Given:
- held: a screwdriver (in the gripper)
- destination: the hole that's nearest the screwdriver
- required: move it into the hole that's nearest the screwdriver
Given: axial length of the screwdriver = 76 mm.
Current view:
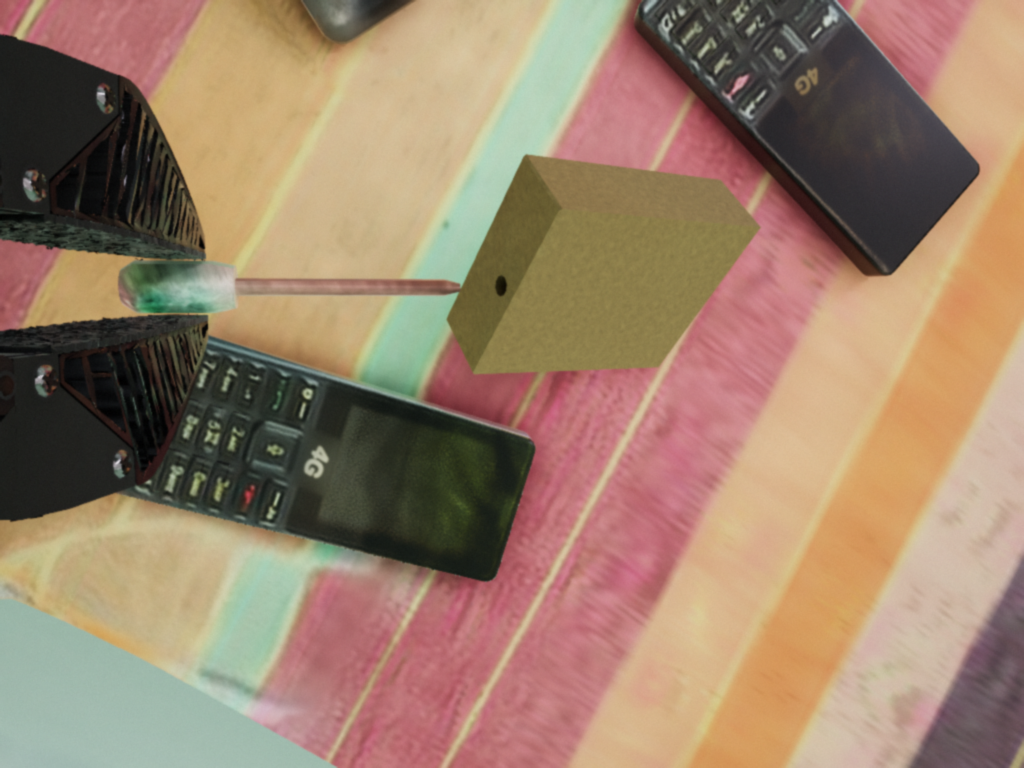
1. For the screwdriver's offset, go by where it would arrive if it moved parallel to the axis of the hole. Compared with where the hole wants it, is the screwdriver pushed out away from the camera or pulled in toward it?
Pushed out
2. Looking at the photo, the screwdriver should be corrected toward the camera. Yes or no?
Yes
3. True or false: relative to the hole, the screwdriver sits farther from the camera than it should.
True
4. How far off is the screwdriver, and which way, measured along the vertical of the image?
0.7 mm toward the bottom
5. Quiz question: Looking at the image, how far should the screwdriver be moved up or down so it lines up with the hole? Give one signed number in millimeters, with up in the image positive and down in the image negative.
+0.7 mm
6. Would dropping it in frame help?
No
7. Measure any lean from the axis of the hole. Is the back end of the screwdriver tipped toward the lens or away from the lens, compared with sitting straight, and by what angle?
Away from the lens, 22°
